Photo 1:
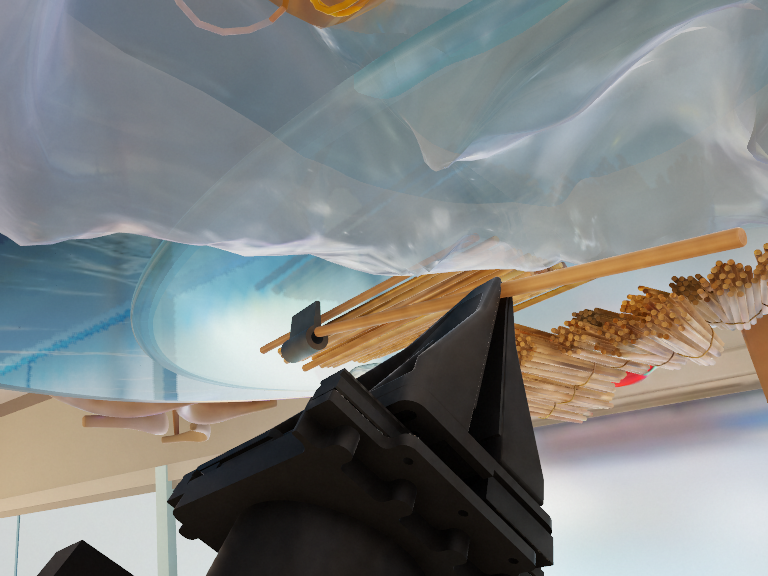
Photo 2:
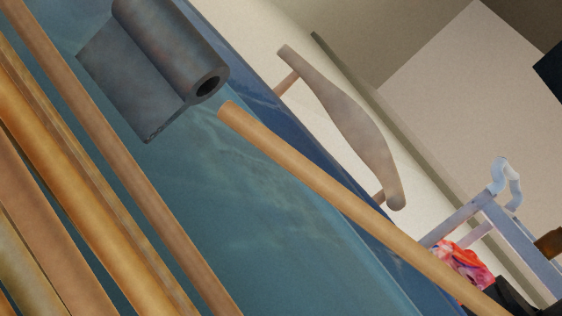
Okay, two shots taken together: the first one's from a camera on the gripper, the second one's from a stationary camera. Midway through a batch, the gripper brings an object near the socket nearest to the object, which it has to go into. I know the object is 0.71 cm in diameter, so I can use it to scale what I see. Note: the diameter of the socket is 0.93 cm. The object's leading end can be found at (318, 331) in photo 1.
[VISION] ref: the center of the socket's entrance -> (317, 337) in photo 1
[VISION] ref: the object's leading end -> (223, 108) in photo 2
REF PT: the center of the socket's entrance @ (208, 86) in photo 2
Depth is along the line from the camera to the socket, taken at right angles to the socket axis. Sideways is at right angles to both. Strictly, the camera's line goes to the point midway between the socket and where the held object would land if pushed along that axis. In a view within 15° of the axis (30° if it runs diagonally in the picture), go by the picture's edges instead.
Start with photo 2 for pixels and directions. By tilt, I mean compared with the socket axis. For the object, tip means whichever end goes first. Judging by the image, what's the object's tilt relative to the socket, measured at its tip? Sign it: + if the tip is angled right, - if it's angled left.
-12°

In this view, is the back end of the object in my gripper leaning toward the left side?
No

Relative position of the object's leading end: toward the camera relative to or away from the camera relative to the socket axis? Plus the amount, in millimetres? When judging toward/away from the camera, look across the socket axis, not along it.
away, 3.2 mm

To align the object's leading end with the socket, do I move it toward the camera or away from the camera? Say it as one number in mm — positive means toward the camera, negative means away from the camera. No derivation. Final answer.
3.2

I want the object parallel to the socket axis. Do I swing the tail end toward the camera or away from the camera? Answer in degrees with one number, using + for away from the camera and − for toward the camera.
-3

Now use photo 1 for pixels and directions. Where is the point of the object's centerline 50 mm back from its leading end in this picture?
(352, 324)

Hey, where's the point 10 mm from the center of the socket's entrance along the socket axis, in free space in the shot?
(324, 333)

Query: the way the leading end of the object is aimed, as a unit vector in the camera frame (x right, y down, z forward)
[-0.51, 0.17, 0.84]

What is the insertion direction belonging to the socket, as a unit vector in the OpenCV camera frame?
[-0.59, 0.34, 0.73]

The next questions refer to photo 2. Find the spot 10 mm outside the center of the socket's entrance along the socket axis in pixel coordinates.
(227, 109)

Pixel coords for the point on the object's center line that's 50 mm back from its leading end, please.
(348, 203)

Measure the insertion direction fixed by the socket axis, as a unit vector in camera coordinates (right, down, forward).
[-0.64, -0.75, 0.16]

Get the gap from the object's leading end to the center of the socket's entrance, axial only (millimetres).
7.6 mm

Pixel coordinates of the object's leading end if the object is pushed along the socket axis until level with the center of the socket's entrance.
(208, 90)

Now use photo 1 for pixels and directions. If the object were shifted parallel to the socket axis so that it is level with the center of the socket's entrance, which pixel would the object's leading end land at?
(313, 334)
